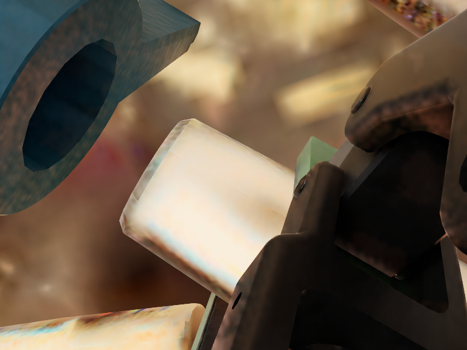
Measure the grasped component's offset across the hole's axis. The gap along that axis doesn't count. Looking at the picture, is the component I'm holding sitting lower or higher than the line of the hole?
lower

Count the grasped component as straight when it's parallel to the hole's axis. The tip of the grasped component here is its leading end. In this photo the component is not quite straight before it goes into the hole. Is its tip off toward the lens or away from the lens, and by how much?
Toward the lens, 4.2°
